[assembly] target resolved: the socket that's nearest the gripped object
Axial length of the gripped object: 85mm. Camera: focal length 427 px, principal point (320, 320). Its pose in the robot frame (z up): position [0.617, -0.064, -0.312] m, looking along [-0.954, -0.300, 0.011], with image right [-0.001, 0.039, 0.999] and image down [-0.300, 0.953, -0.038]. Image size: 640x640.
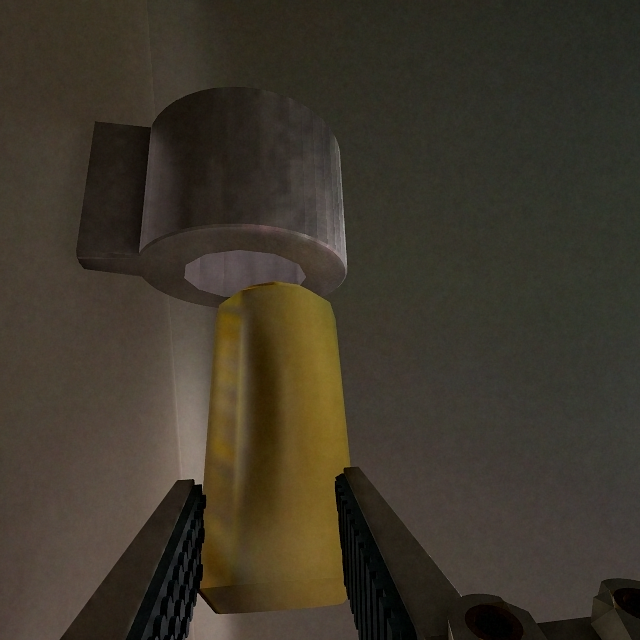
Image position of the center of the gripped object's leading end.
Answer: (275, 308)
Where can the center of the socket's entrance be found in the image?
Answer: (245, 277)
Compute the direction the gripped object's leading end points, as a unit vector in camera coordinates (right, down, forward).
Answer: [-0.07, -0.84, 0.53]
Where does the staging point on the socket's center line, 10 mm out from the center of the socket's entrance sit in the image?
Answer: (245, 305)
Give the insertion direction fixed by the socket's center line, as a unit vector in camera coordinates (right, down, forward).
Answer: [-0.04, -0.95, 0.30]
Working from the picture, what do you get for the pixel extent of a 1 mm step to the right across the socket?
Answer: 3.0
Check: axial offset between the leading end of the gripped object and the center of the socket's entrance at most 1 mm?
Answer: no
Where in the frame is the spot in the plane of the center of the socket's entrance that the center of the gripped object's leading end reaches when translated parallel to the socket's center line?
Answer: (275, 280)
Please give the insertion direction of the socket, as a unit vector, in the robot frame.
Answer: [0.00, -1.00, 0.00]
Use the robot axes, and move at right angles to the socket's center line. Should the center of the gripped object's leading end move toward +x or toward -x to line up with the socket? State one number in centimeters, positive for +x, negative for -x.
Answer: 0.36
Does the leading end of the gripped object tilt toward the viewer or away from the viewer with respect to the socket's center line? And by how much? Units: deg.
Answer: away, 15 degrees
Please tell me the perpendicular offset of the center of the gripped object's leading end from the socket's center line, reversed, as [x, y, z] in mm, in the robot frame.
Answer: [3.6, 0.0, -9.8]
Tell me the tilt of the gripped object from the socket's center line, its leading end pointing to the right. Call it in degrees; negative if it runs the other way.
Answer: 0
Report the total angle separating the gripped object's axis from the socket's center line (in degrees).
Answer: 15 degrees
